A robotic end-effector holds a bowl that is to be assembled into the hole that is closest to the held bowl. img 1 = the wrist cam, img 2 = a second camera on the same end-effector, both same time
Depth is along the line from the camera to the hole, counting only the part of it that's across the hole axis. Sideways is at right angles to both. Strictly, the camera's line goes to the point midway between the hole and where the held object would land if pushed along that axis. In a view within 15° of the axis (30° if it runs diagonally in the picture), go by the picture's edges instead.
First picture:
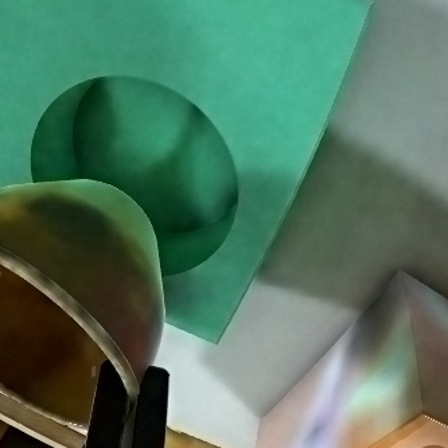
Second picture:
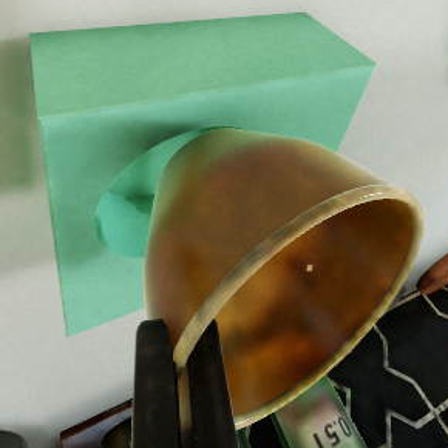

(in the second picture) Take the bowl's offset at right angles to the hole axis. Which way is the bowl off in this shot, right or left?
It's off to the right.
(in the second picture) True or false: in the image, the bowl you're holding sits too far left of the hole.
False
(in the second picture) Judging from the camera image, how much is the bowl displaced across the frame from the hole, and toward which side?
8.8 mm toward the right
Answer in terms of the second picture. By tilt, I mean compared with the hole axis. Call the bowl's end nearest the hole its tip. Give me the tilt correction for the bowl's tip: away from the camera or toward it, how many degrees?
Toward the camera, 6°
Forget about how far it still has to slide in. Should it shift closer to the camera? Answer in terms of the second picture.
No
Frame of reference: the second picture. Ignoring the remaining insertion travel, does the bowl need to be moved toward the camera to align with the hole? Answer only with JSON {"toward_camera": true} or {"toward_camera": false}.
{"toward_camera": false}
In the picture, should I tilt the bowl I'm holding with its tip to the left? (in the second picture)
No
